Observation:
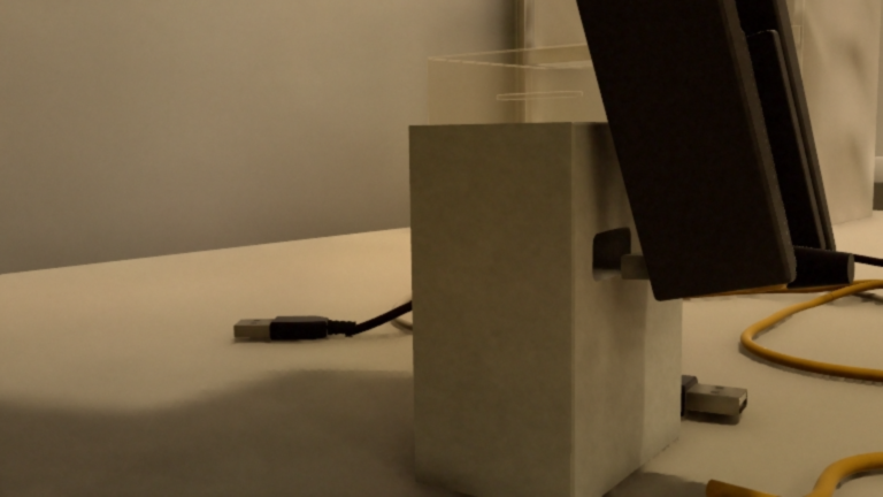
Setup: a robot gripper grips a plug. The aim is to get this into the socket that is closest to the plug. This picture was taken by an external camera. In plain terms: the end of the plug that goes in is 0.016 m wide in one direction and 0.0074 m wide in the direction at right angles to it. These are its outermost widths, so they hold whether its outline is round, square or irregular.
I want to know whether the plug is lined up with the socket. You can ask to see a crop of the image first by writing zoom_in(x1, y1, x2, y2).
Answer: zoom_in(443, 57, 883, 497)
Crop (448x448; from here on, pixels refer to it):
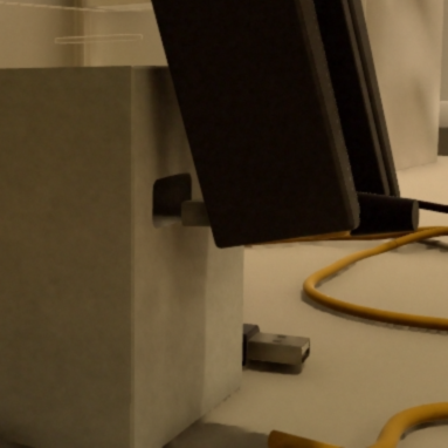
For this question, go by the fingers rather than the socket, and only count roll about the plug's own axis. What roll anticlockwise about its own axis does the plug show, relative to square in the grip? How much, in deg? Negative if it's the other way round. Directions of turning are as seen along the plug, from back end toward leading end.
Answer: -6
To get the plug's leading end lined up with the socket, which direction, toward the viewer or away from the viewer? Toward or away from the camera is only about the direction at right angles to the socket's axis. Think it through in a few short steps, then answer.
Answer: Leading end at [194, 211], socket at [172, 199]
Gap along the axis ≈ 2.2 mm
Pushed straight in, it lands at [184, 210]
Its miss has a component of 11.9 px away from the viewer
Scale that way ≈ 2.13 px/mm
Offset = 11.9 / 2.13 = 5.6 mm
So: Toward
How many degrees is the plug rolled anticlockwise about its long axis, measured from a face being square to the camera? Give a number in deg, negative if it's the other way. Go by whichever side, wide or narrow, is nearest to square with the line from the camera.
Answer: +6
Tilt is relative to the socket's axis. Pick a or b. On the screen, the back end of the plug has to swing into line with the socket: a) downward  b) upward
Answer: a
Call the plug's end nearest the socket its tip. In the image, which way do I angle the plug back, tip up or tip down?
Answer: Tip up
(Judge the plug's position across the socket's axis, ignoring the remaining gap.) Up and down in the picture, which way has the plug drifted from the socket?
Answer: Down
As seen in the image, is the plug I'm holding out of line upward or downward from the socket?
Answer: downward
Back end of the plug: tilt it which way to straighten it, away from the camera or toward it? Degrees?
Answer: Away from the camera, 2°
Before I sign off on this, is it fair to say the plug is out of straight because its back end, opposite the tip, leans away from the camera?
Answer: No
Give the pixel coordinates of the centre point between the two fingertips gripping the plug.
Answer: [309, 217]
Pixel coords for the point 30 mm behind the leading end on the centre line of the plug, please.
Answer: [358, 214]
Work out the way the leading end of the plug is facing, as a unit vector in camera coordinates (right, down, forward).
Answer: [-0.81, -0.01, 0.59]
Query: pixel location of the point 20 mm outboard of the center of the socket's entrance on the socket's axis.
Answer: [280, 206]
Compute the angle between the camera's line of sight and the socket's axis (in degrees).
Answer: 67°
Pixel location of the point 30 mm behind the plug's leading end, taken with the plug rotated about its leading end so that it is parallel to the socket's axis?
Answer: [360, 222]
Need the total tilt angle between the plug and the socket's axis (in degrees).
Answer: 3°
